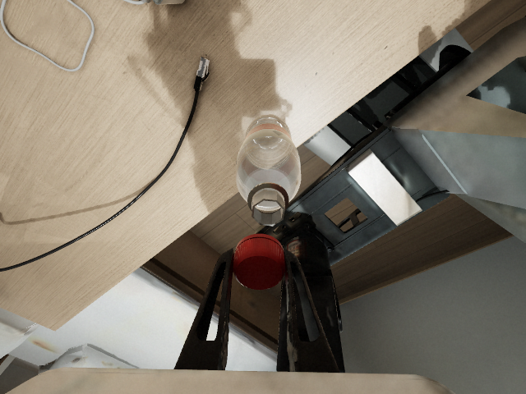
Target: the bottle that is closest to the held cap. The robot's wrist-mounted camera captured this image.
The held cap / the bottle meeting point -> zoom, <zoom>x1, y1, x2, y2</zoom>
<zoom>180, 170, 300, 290</zoom>
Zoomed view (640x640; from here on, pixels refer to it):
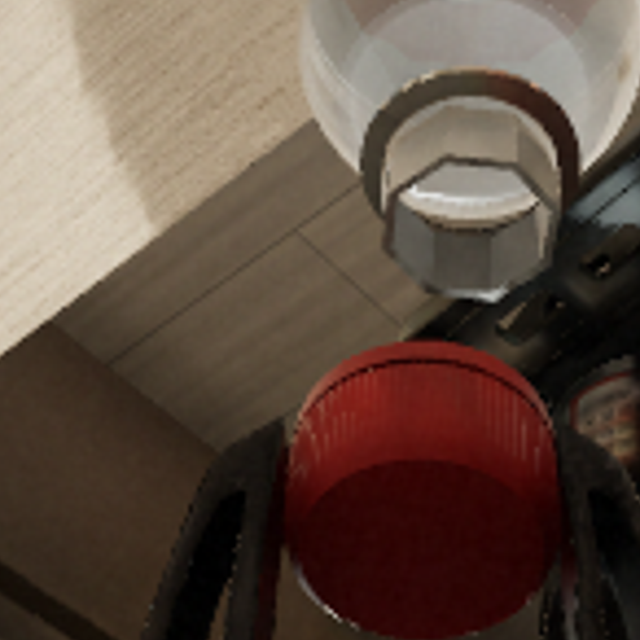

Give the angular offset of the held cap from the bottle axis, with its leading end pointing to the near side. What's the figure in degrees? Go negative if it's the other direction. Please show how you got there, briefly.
If it were straight, the held cap would be seen about 45° from end-on
It's seen about 41° from end-on
Its rear end leans 45 - 41 = 4° to the near side, so its leading end points to the far side
Answer: -4

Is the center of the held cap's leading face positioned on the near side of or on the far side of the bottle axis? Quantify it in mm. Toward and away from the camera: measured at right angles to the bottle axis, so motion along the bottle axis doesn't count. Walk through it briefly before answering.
Leading end at [424, 446], bottle at [470, 230]
Gap along the axis ≈ 33.6 mm
Pushed straight on, it lands at [432, 273]
Its miss has a component of 43.9 px to the far side
Scale that way ≈ 5.75 px/mm
Offset = 43.9 / 5.75 = 7.6 mm
Answer: Far side, 7.6 mm

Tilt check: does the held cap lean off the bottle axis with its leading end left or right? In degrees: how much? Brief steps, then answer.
Leading end at [424, 446]
10 mm back along its center line: [422, 506]
If it were straight, that would be at [421, 511]
The difference has a component of 1.1 px right
At about 8.97 px/mm, that's 1.1 / 8.97 = 0.1 mm
Its rear end leans asin(0.1 / 10) = 1° that way, so its leading end points left
Answer: Left, 1°
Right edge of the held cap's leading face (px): [554, 448]
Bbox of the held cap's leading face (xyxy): [295, 340, 554, 542]
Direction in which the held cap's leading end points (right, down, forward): [0.01, -0.45, 0.89]
